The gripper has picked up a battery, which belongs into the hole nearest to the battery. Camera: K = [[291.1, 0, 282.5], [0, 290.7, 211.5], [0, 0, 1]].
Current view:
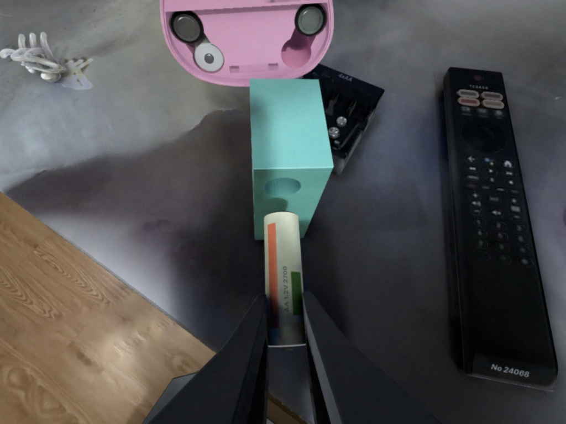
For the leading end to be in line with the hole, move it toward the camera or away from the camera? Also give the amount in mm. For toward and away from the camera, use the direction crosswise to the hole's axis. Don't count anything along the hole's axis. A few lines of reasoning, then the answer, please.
Leading end at (281, 216), hole at (282, 187)
Gap along the axis ≈ 19.0 mm
Pushed straight in, it lands at (277, 176)
Its miss has a component of 10.9 px toward the camera
Scale that way ≈ 1.11 px/mm
Offset = 10.9 / 1.11 = 9.8 mm
=> away, 9.8 mm
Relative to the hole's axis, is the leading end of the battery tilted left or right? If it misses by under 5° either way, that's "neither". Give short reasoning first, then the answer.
Leading end at (281, 216)
50 mm back along its center line: (287, 349)
If it were straight, that would be at (291, 349)
The difference has a component of 4.5 px left
At about 2.89 px/mm, that's 4.5 / 2.89 = 1.6 mm
Its tail end leans asin(1.6 / 50) = 2° that way, so its leading end points right
=> neither
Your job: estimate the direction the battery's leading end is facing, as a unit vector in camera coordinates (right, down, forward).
[-0.04, -0.93, 0.37]
